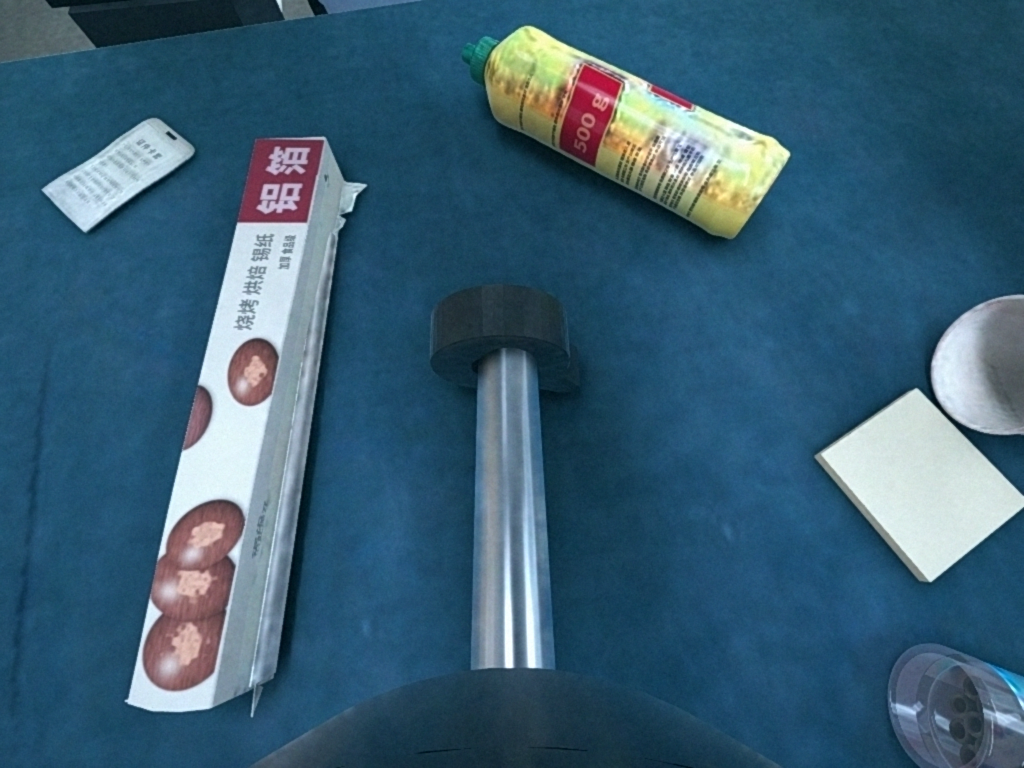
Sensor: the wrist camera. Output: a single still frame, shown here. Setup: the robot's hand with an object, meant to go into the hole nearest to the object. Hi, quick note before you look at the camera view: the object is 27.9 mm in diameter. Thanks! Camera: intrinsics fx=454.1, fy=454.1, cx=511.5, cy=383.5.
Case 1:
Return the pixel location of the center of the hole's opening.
(500, 366)
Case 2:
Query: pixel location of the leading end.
(507, 365)
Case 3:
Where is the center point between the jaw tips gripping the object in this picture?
(514, 764)
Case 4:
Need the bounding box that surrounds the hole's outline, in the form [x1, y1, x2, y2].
[470, 355, 529, 377]
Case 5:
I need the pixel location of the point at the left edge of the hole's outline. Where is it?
(470, 367)
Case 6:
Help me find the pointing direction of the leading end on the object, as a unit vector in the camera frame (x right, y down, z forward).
[-0.02, -0.84, 0.54]
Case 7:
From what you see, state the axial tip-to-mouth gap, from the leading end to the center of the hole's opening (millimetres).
6 mm
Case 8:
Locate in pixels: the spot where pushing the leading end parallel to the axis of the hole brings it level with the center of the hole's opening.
(507, 354)
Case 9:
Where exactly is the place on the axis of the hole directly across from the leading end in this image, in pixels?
(500, 377)
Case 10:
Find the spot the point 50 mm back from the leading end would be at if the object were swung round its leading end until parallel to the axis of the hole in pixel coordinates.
(510, 470)
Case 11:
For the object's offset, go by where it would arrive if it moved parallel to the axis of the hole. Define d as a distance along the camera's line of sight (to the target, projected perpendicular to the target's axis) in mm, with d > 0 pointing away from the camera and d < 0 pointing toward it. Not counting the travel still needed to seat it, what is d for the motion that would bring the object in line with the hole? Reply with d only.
16
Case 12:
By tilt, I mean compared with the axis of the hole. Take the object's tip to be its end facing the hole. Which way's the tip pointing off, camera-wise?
Away from the camera.
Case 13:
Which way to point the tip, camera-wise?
Toward the camera.
